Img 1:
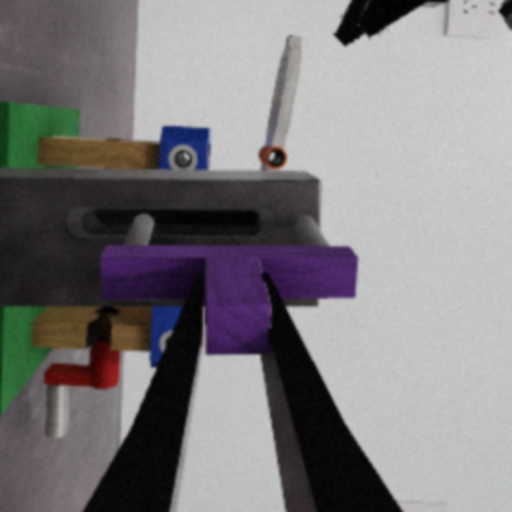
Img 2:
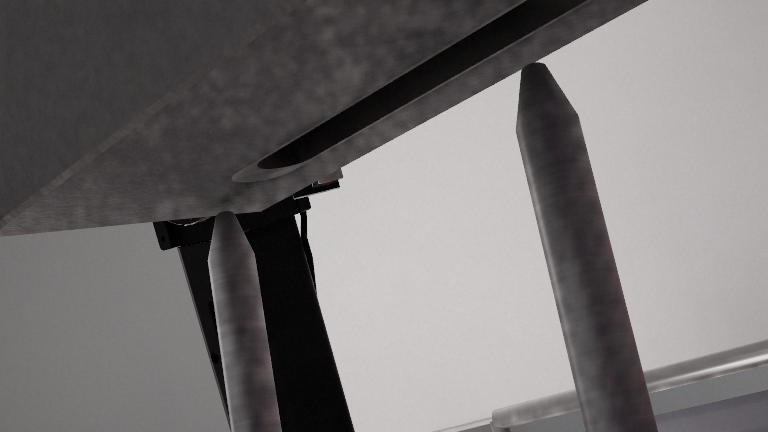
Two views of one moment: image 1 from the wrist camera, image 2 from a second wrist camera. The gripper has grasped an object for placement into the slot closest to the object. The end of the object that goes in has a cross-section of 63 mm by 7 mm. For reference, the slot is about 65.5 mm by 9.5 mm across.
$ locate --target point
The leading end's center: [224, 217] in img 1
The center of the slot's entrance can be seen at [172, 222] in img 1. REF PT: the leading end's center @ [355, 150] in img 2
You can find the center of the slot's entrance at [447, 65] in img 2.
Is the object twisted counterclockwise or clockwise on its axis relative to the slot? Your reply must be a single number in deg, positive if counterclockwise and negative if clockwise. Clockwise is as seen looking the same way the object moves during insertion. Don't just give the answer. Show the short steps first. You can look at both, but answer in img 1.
Across its leading end, its midline runs from [140, 217] to [305, 218]
Matched to the slot, that would run from [140, 218] to [305, 217]
So it's rolled about 1° clockwise
So: -1
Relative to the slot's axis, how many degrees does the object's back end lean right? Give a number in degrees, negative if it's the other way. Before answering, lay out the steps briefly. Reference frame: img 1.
Leading end at [224, 217]
50 mm back along its center line: [231, 274]
If it were straight, that would be at [222, 249]
The difference has a component of 8.3 px right
At about 3.72 px/mm, that's 8.3 / 3.72 = 2.2 mm
Its back end leans asin(2.2 / 50) = 3° that way, so its leading end points left
So: 3
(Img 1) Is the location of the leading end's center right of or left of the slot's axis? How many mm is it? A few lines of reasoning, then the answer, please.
Leading end at [224, 217], slot at [172, 222]
Gap along the axis ≈ 2.9 mm
Pushed straight in, it lands at [224, 216]
Its miss has a component of 52.3 px right
Scale that way ≈ 2.74 px/mm
Offset = 52.3 / 2.74 = 19.1 mm
So: right, 19.1 mm
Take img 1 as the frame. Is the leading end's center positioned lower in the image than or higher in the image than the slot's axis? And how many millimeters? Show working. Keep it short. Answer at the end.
Leading end at [224, 217], slot at [172, 222]
Gap along the axis ≈ 2.9 mm
Pushed straight in, it lands at [224, 216]
Its miss has a component of 5.7 px up in the image
Scale that way ≈ 2.7 px/mm
Offset = 5.7 / 2.7 = 2.1 mm
So: higher, 2.1 mm
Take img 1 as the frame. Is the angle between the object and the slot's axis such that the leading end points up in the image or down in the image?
up
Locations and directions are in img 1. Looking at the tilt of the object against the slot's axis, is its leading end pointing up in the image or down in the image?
up
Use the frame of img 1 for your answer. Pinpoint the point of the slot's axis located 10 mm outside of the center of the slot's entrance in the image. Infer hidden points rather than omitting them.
[169, 227]
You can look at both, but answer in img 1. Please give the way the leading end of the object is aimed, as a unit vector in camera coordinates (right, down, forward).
[-0.08, -0.21, 0.98]
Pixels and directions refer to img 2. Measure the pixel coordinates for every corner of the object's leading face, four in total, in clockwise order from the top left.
[208, 215], [537, 56], [554, 62], [226, 217]
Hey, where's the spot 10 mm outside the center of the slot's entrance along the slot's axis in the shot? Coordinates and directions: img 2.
[474, 144]
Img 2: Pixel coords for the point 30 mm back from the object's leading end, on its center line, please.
[397, 378]
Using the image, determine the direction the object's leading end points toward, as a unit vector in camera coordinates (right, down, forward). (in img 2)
[-0.18, -0.95, 0.23]
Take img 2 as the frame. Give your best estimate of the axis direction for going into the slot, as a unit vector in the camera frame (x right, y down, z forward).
[-0.31, -0.94, 0.16]
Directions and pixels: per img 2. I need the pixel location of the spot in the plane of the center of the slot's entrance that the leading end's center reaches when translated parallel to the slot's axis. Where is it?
[349, 130]
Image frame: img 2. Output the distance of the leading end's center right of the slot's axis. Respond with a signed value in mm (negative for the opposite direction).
-14.1
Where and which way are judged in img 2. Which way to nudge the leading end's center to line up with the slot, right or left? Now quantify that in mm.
right, 14.1 mm
